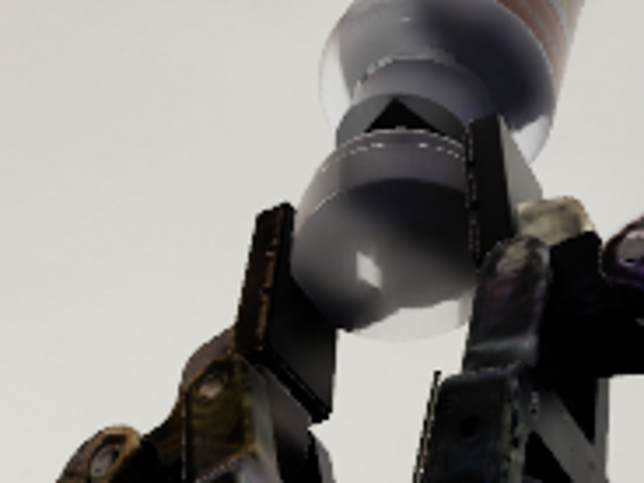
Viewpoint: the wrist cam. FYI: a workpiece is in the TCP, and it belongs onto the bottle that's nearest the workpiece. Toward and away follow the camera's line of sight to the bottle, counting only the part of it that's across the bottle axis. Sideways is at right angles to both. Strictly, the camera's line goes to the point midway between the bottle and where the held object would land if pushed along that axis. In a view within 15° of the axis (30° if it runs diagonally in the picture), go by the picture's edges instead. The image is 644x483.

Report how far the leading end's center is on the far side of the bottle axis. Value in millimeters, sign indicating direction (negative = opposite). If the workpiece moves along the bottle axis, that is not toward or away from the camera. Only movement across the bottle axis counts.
-3.9

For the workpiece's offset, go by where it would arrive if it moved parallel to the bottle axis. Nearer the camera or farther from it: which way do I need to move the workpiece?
Farther from it.

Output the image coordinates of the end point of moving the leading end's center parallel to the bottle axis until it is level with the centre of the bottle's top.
(425, 149)

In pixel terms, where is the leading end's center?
(401, 206)

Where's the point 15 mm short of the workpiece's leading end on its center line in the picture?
(400, 258)

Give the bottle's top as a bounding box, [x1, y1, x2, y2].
[334, 92, 481, 218]

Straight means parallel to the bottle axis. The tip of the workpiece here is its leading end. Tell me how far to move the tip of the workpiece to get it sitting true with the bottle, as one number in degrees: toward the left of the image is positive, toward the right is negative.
-14.1°

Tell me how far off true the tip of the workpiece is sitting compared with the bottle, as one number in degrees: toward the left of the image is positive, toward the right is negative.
14.1°

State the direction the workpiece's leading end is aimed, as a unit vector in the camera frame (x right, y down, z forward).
[-0.08, -0.54, 0.83]

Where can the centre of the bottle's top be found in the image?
(407, 157)

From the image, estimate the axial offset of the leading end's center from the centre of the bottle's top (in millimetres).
19.5 mm

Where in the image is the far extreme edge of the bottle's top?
(383, 210)

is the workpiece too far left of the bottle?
no
